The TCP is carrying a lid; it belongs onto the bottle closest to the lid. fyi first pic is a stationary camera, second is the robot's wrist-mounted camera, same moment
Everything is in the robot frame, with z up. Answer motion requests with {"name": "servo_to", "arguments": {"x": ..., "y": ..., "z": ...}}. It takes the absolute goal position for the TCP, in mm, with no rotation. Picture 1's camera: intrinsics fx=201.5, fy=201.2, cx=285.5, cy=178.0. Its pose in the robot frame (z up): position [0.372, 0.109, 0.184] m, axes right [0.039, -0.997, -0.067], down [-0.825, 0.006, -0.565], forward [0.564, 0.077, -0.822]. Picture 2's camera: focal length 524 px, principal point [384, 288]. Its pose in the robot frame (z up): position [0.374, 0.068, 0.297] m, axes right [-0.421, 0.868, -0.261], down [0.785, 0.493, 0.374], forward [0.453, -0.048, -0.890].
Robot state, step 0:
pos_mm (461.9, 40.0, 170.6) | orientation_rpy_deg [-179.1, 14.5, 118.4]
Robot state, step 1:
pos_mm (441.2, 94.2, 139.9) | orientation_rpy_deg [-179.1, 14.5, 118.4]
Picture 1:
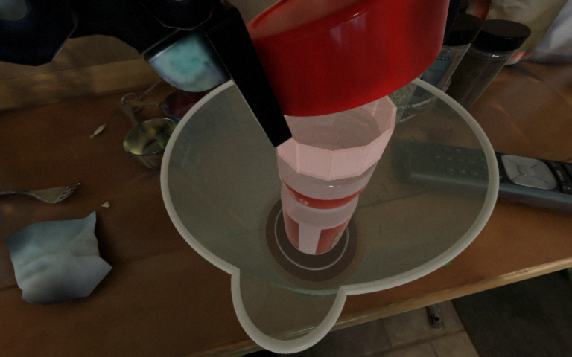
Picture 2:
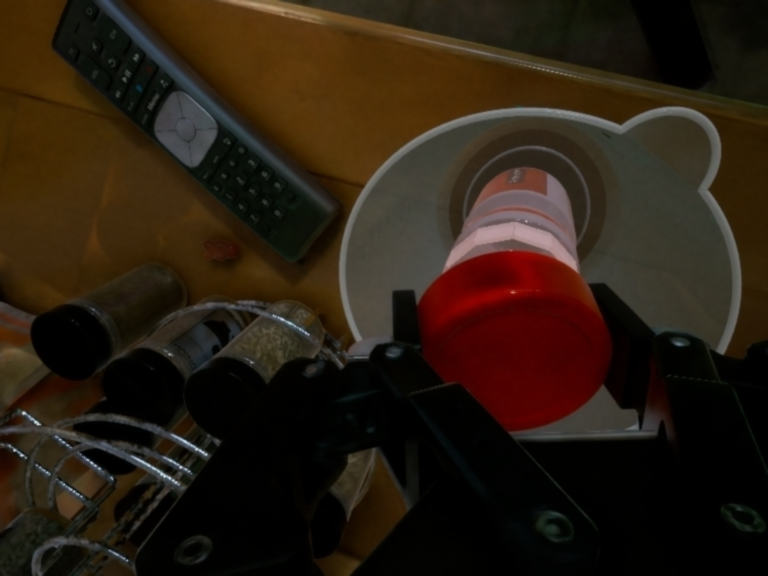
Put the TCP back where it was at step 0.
{"name": "servo_to", "arguments": {"x": 461.9, "y": 40.0, "z": 170.6}}
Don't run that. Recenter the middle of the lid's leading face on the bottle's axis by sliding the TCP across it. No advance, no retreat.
{"name": "servo_to", "arguments": {"x": 441.1, "y": 94.7, "z": 139.9}}
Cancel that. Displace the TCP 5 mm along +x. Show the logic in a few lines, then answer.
Now at (441.2, 94.2, 139.9)
Move by (5.0, 0.0, 0.0)
x: 441.2 + 5.0 = 446.2
y: 94.2 + 0.0 = 94.2
z: 139.9 + 0.0 = 139.9
Answer: {"name": "servo_to", "arguments": {"x": 446.2, "y": 94.2, "z": 139.9}}
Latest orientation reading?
[-179.1, 14.5, 118.4]
